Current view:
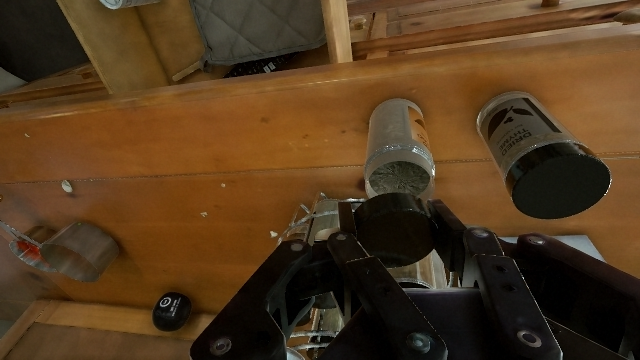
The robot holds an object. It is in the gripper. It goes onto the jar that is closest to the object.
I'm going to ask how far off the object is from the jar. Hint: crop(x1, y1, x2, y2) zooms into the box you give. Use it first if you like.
crop(310, 130, 460, 280)
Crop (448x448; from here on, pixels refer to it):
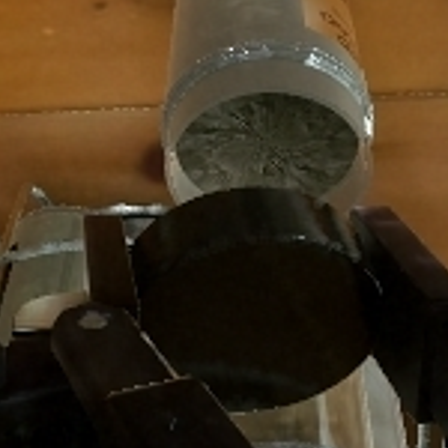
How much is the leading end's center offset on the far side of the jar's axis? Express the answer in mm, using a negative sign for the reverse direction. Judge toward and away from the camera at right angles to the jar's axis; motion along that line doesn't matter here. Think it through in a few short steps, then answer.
Leading end at (240, 280), jar at (266, 171)
Gap along the axis ≈ 26.0 mm
Pushed straight on, it lands at (239, 189)
Its miss has a component of 17.4 px further from the camera
Scale that way ≈ 3.89 px/mm
Offset = 17.4 / 3.89 = 4.5 mm
Answer: +4.5
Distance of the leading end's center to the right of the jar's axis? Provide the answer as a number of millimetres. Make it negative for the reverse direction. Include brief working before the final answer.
Leading end at (240, 280), jar at (266, 171)
Gap along the axis ≈ 26.0 mm
Pushed straight on, it lands at (239, 189)
Its miss has a component of 27.7 px to the left
Scale that way ≈ 5.12 px/mm
Offset = 27.7 / 5.12 = 5.4 mm
Answer: -5.4
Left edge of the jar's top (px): (164, 174)
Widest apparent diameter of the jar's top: 208 px
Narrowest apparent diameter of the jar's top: 159 px
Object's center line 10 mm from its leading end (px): (250, 321)
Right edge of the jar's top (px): (373, 169)
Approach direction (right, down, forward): [0.18, -0.59, 0.78]
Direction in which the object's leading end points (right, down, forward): [0.01, -0.59, 0.81]
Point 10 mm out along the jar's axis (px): (267, 204)
